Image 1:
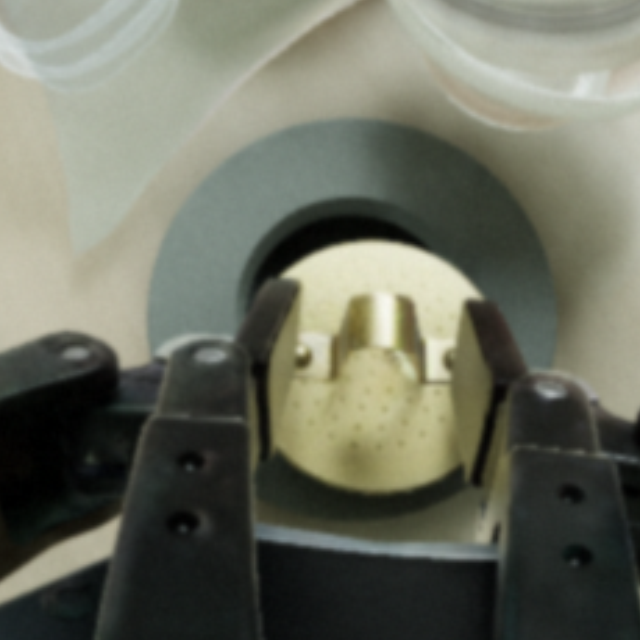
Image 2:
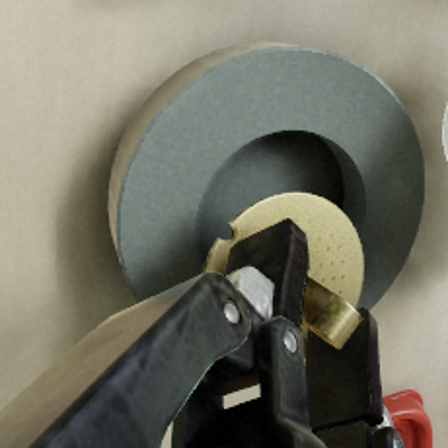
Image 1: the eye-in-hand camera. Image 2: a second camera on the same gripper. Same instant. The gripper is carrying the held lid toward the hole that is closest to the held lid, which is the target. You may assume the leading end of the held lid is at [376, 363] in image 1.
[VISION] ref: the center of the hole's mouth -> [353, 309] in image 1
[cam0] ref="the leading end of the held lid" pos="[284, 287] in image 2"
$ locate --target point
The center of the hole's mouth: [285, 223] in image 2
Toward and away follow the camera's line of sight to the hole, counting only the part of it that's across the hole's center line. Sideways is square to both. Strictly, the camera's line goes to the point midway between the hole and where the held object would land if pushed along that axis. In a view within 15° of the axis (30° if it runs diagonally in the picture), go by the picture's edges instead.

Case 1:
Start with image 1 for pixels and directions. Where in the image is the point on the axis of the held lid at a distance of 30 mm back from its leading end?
[387, 315]

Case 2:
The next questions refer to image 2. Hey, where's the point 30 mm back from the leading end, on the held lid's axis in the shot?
[344, 318]

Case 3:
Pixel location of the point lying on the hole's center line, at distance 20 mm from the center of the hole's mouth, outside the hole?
[310, 246]

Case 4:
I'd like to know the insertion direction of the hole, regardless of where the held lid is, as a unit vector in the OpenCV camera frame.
[-0.34, -0.41, 0.85]

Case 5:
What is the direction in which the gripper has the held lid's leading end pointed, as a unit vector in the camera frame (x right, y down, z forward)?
[-0.49, -0.24, 0.84]

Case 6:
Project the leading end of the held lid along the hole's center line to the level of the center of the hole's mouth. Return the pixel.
[264, 264]

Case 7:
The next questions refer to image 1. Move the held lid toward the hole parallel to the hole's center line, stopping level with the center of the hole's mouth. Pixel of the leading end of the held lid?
[372, 367]

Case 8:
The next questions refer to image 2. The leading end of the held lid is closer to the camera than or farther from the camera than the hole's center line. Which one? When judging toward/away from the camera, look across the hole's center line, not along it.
Farther

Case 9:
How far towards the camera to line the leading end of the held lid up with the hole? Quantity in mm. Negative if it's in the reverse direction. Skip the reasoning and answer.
6

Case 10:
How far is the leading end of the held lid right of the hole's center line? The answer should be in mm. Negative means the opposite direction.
-14

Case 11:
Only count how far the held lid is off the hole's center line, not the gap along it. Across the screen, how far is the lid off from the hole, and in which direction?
14 mm to the left

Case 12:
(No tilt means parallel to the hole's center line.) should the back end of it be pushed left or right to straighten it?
left

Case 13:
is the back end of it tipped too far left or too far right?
right

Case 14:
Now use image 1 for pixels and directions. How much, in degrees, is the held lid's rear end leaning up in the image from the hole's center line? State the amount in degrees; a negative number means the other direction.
13

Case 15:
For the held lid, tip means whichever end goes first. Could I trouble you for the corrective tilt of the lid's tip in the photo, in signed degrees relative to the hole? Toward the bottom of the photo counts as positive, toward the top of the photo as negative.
-13°
